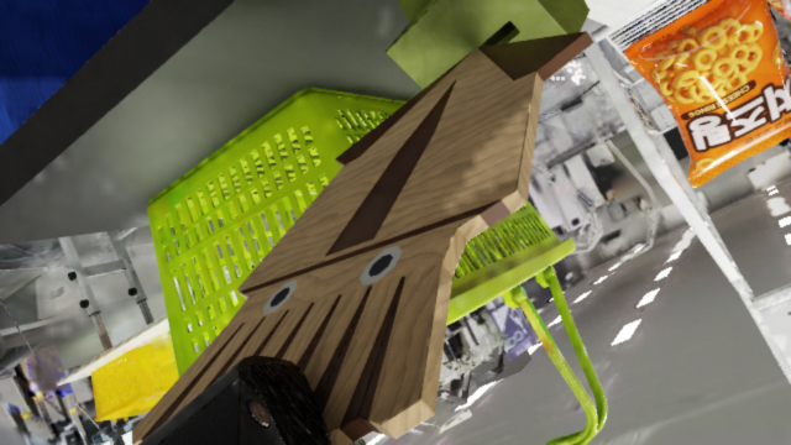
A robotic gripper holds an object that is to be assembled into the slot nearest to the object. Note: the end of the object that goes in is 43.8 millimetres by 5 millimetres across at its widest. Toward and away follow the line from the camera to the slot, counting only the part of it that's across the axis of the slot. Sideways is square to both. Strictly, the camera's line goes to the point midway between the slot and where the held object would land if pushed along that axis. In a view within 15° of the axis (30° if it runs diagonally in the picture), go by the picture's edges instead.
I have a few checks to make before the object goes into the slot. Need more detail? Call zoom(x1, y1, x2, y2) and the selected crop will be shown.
zoom(270, 0, 670, 400)
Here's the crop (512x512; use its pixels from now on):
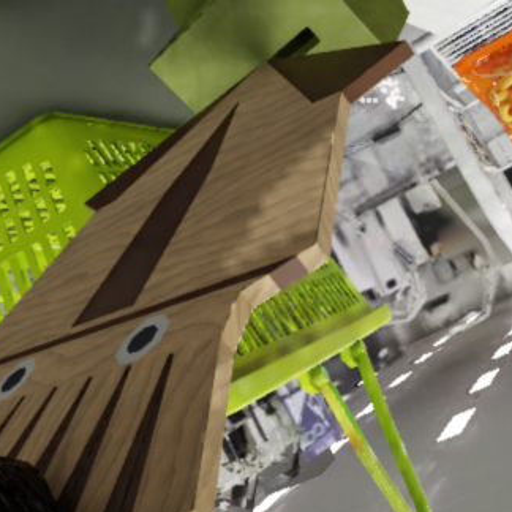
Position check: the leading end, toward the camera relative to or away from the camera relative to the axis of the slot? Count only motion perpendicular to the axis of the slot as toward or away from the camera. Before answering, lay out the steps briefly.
Leading end at (269, 66), slot at (267, 73)
Gap along the axis ≈ 2.2 mm
Pushed straight in, it lands at (271, 63)
Its miss has a component of 10.1 px toward the camera
Scale that way ≈ 2.55 px/mm
Offset = 10.1 / 2.55 = 4.0 mm
So: toward
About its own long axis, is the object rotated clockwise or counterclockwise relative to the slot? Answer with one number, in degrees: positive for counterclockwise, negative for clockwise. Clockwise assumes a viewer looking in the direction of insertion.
-10
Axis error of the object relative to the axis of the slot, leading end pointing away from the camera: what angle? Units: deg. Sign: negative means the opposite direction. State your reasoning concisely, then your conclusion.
If it were straight, the object would be seen about 33° from end-on
It's seen about 34° from end-on
Its rear end leans 34 - 33 = 1° away from the camera, so its leading end points toward the camera
So: -1
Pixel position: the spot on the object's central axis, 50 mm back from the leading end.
(217, 148)
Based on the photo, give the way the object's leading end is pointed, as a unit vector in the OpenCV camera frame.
[0.39, -0.66, 0.64]
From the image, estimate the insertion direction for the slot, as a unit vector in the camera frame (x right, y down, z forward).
[0.39, -0.64, 0.66]
